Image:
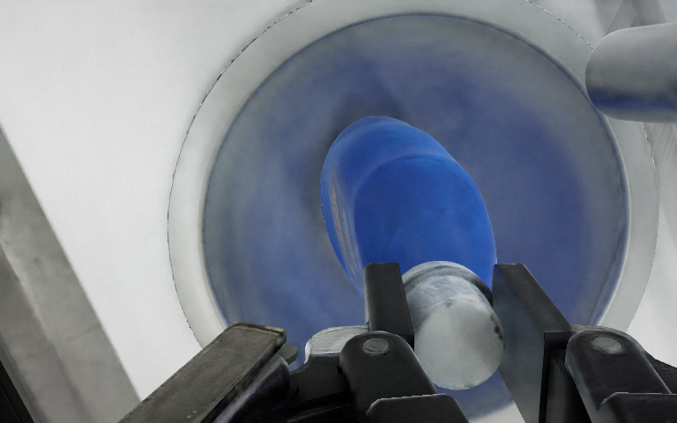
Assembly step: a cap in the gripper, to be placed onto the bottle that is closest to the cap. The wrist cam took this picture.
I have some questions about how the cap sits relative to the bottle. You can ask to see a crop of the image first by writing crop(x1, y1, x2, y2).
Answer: crop(320, 170, 560, 410)
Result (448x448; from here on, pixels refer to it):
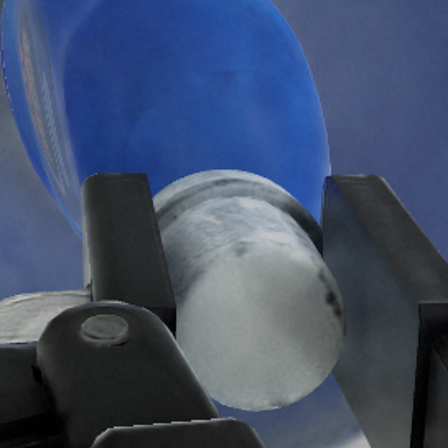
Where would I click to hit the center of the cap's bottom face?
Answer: (220, 268)
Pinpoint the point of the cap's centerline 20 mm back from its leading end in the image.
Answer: (252, 316)
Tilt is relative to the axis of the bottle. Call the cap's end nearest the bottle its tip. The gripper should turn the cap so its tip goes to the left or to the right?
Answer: So the tip goes to the left.
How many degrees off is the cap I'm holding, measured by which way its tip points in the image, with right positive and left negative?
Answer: 2°
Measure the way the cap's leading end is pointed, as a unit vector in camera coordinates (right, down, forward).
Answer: [-0.05, -0.13, 0.99]
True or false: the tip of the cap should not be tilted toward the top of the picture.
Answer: False
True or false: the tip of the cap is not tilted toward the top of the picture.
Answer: True
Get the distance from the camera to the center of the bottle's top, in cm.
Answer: 20.9 cm
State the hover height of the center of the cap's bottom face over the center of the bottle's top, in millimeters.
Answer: 28 mm
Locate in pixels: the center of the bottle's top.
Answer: (228, 202)
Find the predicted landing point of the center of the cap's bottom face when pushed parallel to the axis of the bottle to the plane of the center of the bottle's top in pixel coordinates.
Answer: (179, 208)
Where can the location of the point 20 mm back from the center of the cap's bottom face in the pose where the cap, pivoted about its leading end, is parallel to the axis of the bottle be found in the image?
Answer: (258, 324)
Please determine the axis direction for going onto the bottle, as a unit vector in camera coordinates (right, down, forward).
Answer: [-0.08, -0.18, 0.98]
